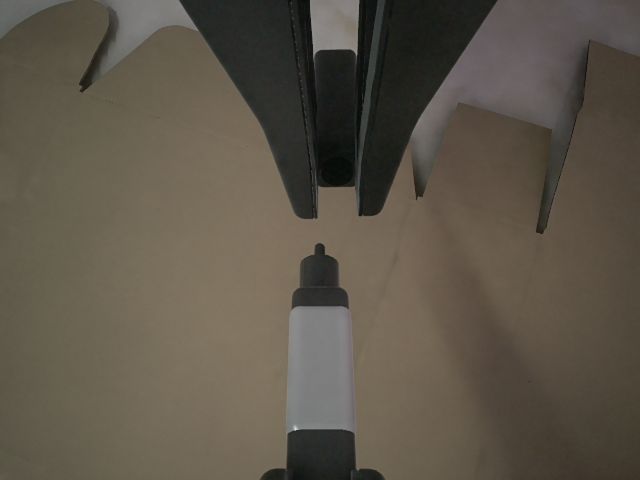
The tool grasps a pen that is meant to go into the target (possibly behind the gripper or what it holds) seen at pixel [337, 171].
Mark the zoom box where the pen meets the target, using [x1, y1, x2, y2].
[180, 120, 450, 390]
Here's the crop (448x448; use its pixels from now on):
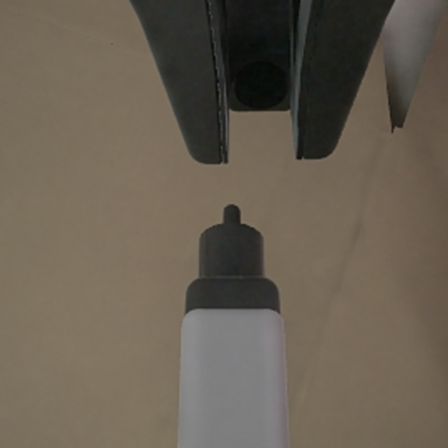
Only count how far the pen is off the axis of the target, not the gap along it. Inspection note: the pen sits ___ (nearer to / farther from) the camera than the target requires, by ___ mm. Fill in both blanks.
Farther from, 4 mm
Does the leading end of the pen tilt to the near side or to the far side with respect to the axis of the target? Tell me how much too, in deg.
far side, 6.9°
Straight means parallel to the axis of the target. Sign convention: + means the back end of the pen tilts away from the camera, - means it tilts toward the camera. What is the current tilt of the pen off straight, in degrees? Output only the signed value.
-6.9
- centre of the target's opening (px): (261, 85)
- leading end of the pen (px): (231, 206)
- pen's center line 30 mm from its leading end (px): (232, 386)
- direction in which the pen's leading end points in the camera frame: [-0.01, -0.77, 0.64]
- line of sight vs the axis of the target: 50.3°
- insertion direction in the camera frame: [0.00, -0.84, 0.54]
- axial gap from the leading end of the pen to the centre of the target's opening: 20 mm
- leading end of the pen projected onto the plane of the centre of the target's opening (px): (231, 99)
